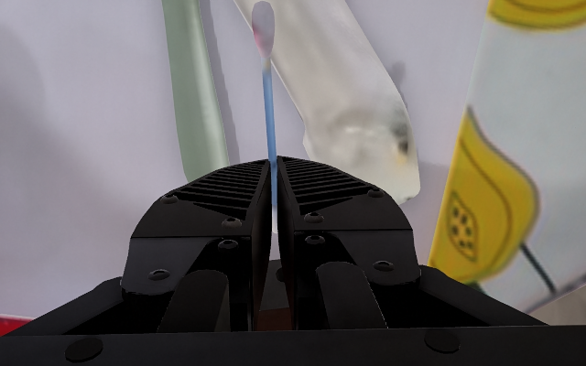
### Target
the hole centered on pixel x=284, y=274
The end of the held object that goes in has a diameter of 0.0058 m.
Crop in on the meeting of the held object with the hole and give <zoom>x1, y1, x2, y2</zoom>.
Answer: <zoom>200, 140, 360, 300</zoom>
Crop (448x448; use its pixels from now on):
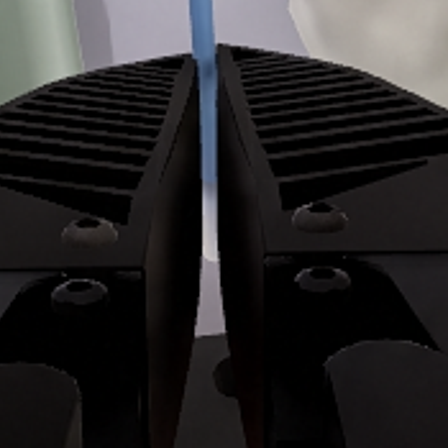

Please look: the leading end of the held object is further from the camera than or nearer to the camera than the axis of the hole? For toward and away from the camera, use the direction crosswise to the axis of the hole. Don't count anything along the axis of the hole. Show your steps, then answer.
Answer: Leading end at [217, 255], hole at [237, 375]
Gap along the axis ≈ 16.5 mm
Pushed straight in, it lands at [234, 327]
Its miss has a component of 47.6 px further from the camera
Scale that way ≈ 6.29 px/mm
Offset = 47.6 / 6.29 = 7.6 mm
So: further

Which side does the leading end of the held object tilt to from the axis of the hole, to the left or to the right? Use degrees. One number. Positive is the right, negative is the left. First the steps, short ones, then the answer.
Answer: Leading end at [217, 255]
30 mm back along its center line: [204, 71]
If it were straight, that would be at [180, 90]
The difference has a component of 28.0 px to the right
At about 9.05 px/mm, that's 28.0 / 9.05 = 3.1 mm
Its tail end leans asin(3.1 / 30) = 6° that way, so its leading end points to the left
So: -6

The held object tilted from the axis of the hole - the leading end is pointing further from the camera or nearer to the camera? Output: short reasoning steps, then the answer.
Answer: If it were straight, the held object would be seen about 38° from end-on
It's seen about 43° from end-on
Its tail end leans 43 - 38 = 5° further from the camera, so its leading end points nearer to the camera
So: nearer

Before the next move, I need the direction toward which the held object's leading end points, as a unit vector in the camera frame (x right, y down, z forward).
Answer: [0.03, 0.75, 0.66]

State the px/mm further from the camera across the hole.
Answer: 6.5
